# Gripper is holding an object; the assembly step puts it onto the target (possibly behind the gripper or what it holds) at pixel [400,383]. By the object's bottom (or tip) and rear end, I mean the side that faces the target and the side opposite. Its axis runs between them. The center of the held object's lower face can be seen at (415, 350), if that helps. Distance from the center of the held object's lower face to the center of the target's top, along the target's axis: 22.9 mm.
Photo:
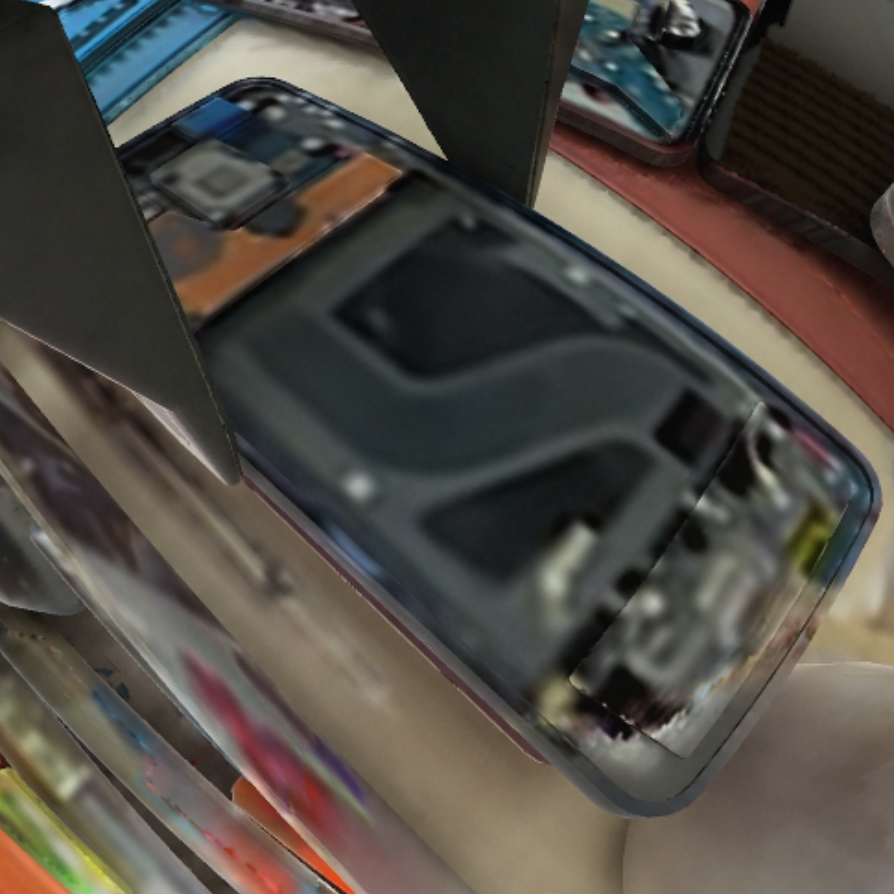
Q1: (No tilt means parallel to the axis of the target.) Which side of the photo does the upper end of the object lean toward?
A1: The right.
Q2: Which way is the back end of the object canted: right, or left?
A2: It's canted right.
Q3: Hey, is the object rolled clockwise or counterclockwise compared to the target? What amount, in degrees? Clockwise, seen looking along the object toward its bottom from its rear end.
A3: 0 deg
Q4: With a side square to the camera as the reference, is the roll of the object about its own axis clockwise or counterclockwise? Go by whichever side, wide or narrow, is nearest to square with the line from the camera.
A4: clockwise
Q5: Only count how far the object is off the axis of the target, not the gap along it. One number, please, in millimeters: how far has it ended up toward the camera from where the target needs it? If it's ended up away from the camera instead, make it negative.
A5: +4 mm
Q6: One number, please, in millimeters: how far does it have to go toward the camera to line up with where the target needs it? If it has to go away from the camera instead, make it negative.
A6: -4 mm
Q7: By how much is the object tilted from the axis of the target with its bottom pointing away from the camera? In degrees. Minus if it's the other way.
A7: -12
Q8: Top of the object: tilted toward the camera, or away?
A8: Away
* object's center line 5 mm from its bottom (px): (417, 331)
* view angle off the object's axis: 38 deg
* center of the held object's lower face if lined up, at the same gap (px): (392, 332)
